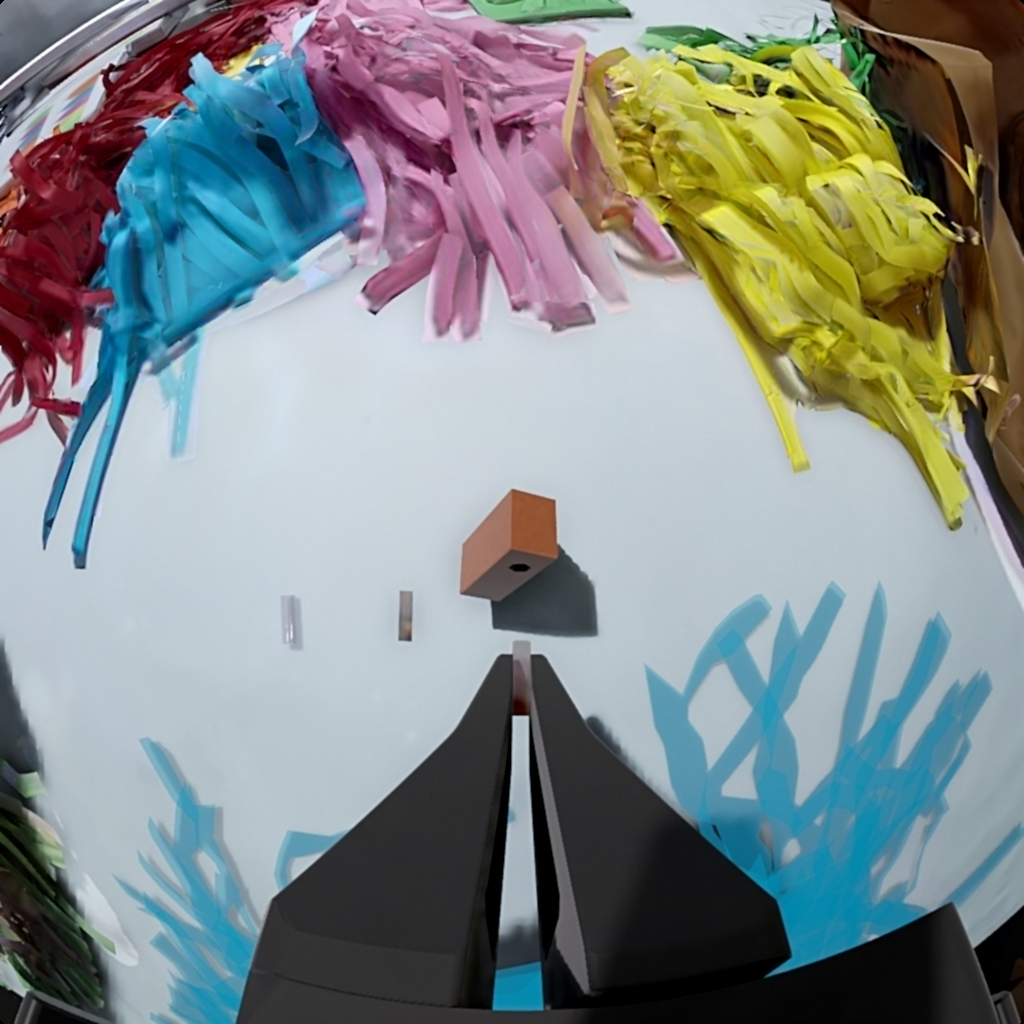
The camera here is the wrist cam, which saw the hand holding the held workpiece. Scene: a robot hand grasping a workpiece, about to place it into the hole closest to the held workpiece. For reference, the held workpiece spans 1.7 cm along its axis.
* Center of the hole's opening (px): [519, 567]
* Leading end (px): [521, 641]
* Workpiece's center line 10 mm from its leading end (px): [521, 685]
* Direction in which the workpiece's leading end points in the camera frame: [0.01, -0.92, 0.40]
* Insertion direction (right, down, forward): [0.01, -0.87, 0.50]
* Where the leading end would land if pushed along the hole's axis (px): [521, 564]
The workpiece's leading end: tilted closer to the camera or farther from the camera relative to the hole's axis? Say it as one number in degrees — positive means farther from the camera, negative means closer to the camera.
-6.1
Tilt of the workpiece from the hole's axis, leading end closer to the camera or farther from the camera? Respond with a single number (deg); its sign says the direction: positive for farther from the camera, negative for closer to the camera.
-6.1
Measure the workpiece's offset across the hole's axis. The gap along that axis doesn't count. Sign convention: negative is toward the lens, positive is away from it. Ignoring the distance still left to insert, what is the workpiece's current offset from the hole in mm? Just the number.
-2.3
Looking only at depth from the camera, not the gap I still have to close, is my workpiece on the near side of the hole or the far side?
It's on the near side.
